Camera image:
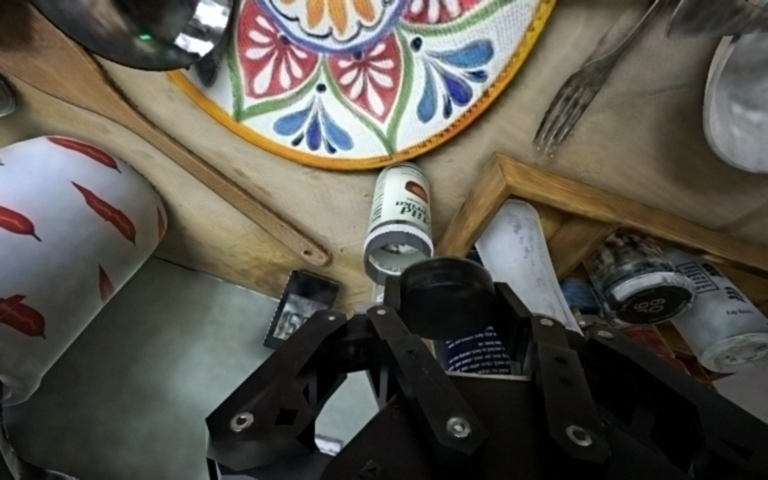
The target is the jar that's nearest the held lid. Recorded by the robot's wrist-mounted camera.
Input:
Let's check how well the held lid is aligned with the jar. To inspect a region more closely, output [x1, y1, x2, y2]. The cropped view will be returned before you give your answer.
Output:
[380, 150, 640, 410]
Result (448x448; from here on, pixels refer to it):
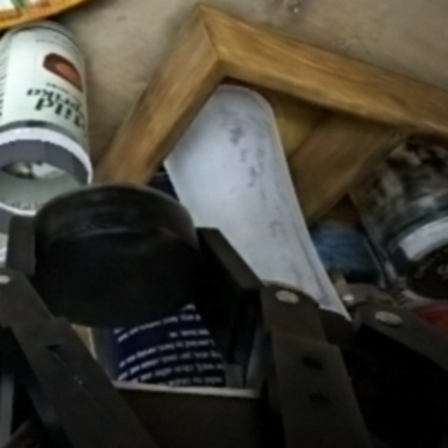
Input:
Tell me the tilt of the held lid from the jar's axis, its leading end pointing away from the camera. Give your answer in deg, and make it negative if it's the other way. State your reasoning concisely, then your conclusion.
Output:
Leading end at [109, 240]
10 mm back along its center line: [111, 266]
If it were straight, that would be at [111, 266]
The difference has a component of 0.0 px farther from the camera
At about 2.07 px/mm, that's 0.0 / 2.07 = 0.0 mm
Its back end leans asin(0.0 / 10) = 0° that way
So: 0
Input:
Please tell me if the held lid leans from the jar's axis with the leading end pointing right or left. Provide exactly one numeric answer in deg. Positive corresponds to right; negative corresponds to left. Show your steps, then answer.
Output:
Leading end at [109, 240]
10 mm back along its center line: [111, 266]
If it were straight, that would be at [111, 266]
The difference has a component of 0.5 px right
At about 3.43 px/mm, that's 0.5 / 3.43 = 0.1 mm
Its back end leans asin(0.1 / 10) = 1° that way, so its leading end points left
So: -1
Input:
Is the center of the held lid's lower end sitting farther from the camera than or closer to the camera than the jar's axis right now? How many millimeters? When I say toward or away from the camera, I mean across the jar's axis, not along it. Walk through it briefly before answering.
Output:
Leading end at [109, 240], jar at [30, 202]
Gap along the axis ≈ 33.4 mm
Pushed straight on, it lands at [102, 167]
Its miss has a component of 34.9 px closer to the camera
Scale that way ≈ 1.93 px/mm
Offset = 34.9 / 1.93 = 18.1 mm
So: Closer, 18.1 mm
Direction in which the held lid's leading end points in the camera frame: [0.06, -0.66, 0.75]
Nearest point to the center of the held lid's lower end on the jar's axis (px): [26, 274]
